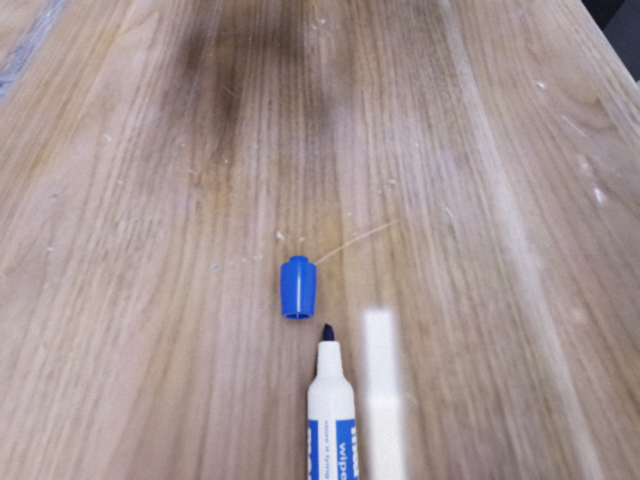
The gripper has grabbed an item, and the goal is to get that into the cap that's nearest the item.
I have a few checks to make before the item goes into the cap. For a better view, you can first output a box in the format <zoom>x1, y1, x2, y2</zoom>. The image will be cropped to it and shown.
<zoom>250, 290, 380, 420</zoom>
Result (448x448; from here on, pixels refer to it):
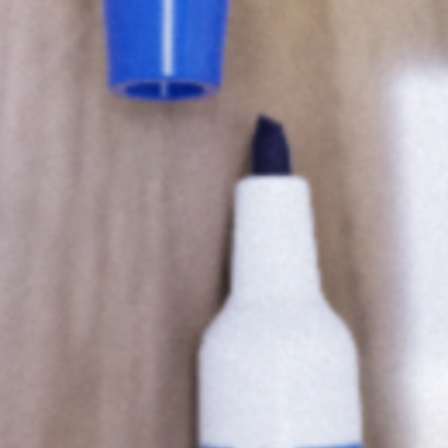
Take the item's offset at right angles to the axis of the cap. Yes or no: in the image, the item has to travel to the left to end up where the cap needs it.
Yes
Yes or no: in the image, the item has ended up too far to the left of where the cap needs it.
No
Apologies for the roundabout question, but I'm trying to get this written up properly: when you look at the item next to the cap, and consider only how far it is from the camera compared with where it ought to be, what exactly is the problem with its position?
It's too close to the camera
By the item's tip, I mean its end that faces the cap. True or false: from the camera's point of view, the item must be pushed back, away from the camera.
True
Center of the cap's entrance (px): [164, 90]
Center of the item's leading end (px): [265, 111]
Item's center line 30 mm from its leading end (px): [273, 377]
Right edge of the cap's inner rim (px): [204, 90]
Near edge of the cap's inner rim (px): [162, 81]
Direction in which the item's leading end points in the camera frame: [-0.02, -0.89, 0.45]
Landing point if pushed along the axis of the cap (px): [264, 82]
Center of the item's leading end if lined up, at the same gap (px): [164, 118]
